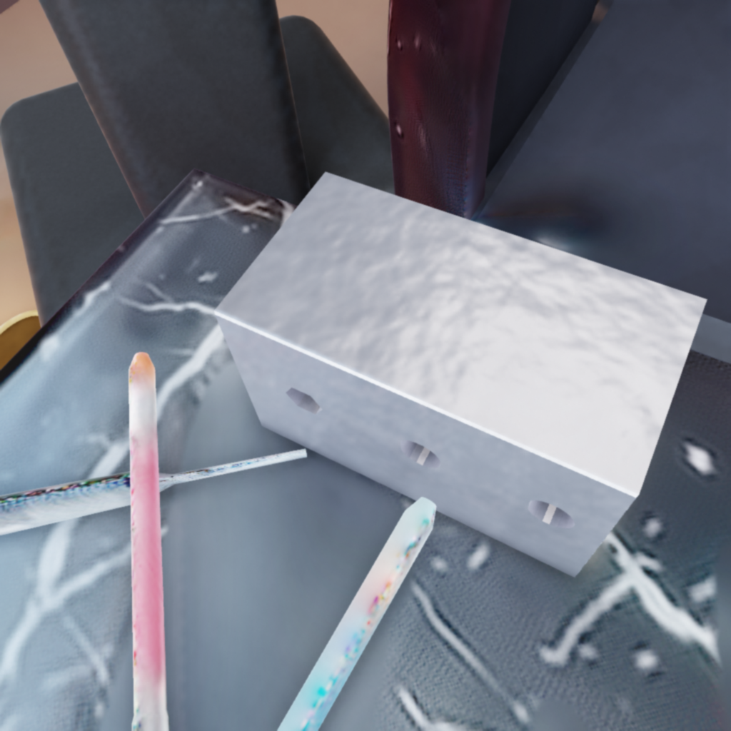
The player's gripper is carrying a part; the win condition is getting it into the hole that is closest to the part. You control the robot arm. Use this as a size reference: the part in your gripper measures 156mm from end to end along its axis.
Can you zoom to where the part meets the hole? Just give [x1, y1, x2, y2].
[340, 410, 560, 630]
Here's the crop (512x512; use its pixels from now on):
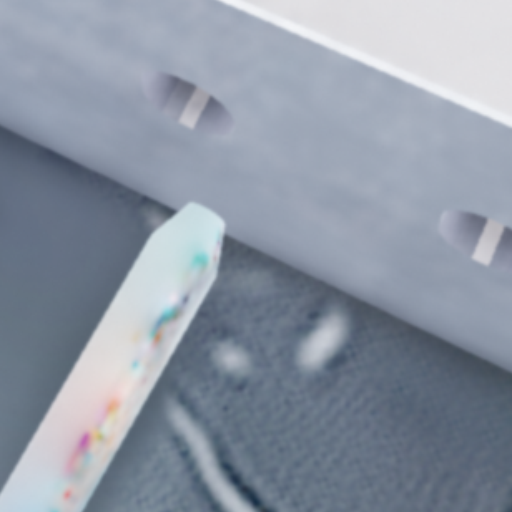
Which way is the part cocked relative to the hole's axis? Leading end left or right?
Right
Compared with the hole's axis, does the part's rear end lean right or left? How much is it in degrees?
Left, 3°
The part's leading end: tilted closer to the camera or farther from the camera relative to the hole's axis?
Closer
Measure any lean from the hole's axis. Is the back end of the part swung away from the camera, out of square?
Yes
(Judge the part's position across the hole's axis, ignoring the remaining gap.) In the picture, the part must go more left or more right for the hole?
More left
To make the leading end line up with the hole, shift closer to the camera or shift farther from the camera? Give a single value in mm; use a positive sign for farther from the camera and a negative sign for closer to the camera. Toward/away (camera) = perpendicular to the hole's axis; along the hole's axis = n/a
1.6
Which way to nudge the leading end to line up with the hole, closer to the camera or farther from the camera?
Farther
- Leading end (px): [206, 214]
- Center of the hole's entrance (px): [185, 103]
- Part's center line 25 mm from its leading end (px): [72, 446]
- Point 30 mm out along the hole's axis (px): [41, 367]
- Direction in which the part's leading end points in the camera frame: [0.52, -0.77, 0.36]
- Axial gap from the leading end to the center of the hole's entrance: 9.8 mm
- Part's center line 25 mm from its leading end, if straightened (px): [85, 450]
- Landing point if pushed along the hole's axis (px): [249, 131]
